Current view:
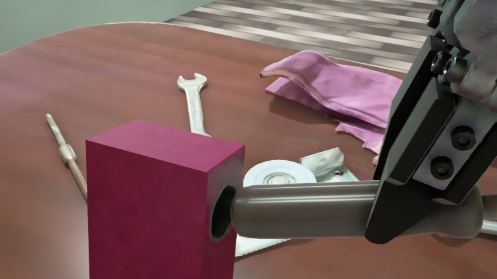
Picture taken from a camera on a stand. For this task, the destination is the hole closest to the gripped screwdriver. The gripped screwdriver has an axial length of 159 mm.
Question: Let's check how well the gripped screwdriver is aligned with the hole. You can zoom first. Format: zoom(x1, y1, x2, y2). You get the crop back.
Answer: zoom(170, 29, 420, 279)
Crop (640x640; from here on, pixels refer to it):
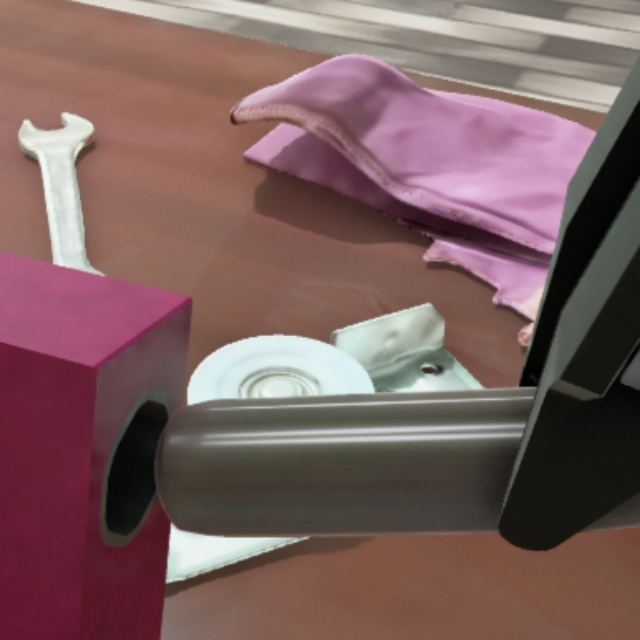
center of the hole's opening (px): (138, 468)
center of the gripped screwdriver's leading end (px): (168, 470)
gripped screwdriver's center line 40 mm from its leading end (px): (437, 463)
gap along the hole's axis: 6 mm
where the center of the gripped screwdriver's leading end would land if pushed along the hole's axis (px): (131, 459)

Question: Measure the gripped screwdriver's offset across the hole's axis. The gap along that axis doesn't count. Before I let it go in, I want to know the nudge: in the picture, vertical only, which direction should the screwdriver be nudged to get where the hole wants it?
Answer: Down

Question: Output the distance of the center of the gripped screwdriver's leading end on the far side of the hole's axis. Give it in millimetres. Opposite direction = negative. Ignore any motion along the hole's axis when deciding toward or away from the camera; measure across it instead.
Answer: -4

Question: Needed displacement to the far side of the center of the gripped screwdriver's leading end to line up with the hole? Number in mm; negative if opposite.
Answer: 4

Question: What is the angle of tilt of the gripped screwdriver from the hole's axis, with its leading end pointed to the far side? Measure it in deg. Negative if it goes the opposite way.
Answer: 4

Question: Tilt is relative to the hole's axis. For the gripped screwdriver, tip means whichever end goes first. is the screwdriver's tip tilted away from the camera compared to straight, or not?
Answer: yes

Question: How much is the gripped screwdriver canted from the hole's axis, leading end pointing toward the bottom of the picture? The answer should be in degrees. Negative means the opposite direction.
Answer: 16

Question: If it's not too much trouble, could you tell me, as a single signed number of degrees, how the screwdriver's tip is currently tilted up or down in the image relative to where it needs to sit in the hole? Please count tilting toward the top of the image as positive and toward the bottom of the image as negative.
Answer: -16°
